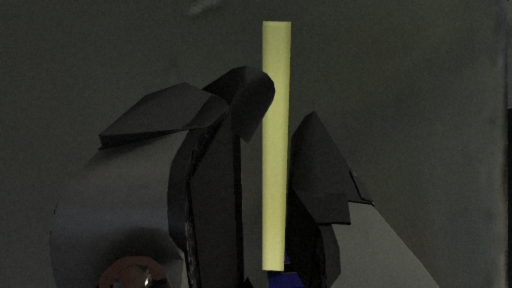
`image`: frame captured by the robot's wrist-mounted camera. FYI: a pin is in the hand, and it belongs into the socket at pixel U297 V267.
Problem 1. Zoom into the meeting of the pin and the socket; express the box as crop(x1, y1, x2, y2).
crop(170, 108, 350, 288)
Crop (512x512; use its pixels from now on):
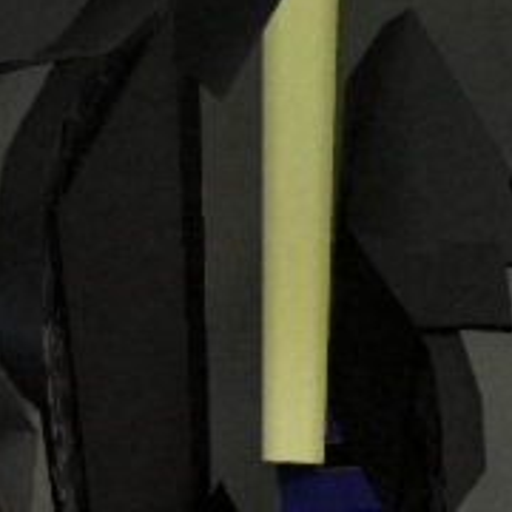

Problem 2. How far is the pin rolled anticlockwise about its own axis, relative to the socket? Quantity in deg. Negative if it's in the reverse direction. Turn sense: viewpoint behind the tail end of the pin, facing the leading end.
-5

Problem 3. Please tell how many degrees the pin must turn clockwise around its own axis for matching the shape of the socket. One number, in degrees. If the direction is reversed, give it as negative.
-5

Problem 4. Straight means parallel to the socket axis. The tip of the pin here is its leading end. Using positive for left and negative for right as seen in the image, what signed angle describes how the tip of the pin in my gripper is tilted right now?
3°

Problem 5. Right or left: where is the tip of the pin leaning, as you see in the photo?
left

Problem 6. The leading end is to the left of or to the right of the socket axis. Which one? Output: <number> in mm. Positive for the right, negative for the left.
-6

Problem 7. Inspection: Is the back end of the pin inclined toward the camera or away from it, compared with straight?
The back end is inclined 13° toward the camera.

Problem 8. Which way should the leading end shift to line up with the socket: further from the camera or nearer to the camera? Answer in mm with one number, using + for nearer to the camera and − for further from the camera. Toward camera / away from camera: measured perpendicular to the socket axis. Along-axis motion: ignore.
-1

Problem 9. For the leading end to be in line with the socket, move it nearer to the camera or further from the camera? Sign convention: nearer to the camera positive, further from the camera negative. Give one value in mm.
-1
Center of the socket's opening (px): (363, 453)
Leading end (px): (293, 454)
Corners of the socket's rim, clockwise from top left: (319, 443), (402, 438), (407, 463), (322, 468)
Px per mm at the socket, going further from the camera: 6.3
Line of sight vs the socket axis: 56°
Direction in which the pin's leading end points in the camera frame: [0.01, 0.82, 0.57]
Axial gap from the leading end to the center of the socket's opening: 1 mm
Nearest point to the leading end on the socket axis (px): (362, 442)
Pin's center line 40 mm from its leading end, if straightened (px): (272, 33)
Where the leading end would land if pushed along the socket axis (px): (294, 464)
